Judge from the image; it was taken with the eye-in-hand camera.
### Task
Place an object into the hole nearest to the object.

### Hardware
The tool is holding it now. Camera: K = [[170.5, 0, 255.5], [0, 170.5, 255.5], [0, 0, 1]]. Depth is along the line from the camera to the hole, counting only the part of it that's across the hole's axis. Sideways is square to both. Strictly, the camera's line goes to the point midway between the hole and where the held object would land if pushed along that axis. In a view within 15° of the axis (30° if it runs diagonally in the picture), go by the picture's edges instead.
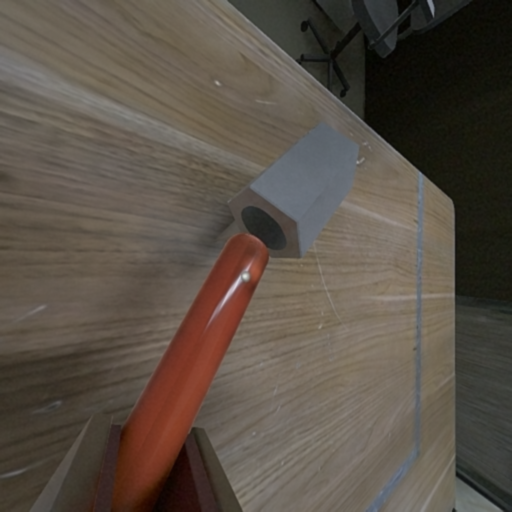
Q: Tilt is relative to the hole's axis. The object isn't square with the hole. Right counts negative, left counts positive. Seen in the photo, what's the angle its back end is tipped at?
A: -14°
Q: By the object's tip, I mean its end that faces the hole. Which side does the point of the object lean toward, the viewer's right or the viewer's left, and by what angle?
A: The viewer's left, 14°
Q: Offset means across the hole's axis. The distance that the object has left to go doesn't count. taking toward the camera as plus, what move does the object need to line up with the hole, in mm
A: -2.5 mm
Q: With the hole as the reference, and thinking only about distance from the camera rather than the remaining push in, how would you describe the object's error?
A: Closer to the camera than the target
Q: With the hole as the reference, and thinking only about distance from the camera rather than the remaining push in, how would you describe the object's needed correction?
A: Further from the camera
